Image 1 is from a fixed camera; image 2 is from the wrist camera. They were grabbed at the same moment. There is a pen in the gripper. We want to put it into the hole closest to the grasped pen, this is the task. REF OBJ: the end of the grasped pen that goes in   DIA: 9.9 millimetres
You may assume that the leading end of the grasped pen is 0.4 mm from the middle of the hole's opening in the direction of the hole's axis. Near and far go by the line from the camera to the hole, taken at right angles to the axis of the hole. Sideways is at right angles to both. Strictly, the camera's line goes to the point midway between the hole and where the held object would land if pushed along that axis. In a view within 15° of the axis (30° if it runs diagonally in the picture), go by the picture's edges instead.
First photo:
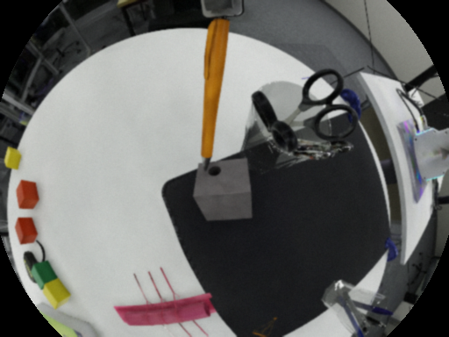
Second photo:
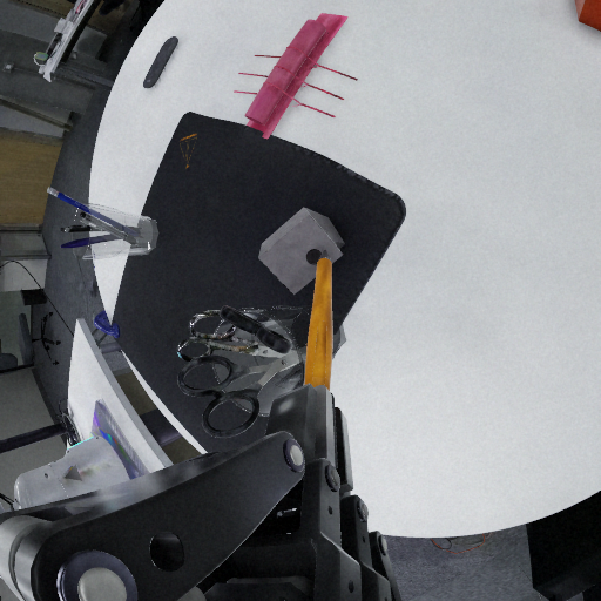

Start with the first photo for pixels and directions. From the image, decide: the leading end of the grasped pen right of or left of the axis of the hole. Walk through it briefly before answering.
Leading end at (205, 170), hole at (214, 170)
Gap along the axis ≈ 0.4 mm
Pushed straight in, it lands at (205, 170)
Its miss has a component of 8.4 px left
Scale that way ≈ 1.1 px/mm
Offset = 8.4 / 1.1 = 7.6 mm
Answer: Left

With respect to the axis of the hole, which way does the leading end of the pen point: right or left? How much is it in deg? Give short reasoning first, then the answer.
Leading end at (205, 170)
50 mm back along its center line: (209, 119)
If it were straight, that would be at (189, 123)
The difference has a component of 20.0 px right
At about 1.38 px/mm, that's 20.0 / 1.38 = 14.5 mm
Its rear end leans asin(14.5 / 50) = 17° that way, so its leading end points left
Answer: Left, 17°

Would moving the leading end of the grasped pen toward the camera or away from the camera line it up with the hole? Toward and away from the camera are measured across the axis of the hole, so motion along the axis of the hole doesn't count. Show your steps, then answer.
The first photo: leading end at (205, 170), hole at (214, 170)
The second photo: leading end at (325, 251), hole at (314, 256)
Let g be the gap along the axis, d the offset away from the first photo's camera, and s the offset to the right in the first photo
s ≈ -7.7 mm
In the first photo it looks 3.1 mm out along the axis: 0.7 g + 0.71 d + 0.03 s = 3.1
In the second photo it looks 8.7 mm across the axis (right is positive): 0.58 d - 0.81 s = 8.7
Solving: g = 0.5 mm, d = 4.2 mm
Answer: Toward

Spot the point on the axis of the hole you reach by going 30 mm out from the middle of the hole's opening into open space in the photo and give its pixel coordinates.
(206, 144)

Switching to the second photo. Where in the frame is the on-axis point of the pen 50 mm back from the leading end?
(323, 293)

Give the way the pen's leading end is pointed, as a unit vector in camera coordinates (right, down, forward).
[0.09, -0.61, 0.78]

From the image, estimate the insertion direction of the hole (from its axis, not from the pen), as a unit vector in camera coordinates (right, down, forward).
[-0.07, -0.40, 0.91]

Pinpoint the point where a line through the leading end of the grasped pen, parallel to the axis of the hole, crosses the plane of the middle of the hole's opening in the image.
(325, 251)
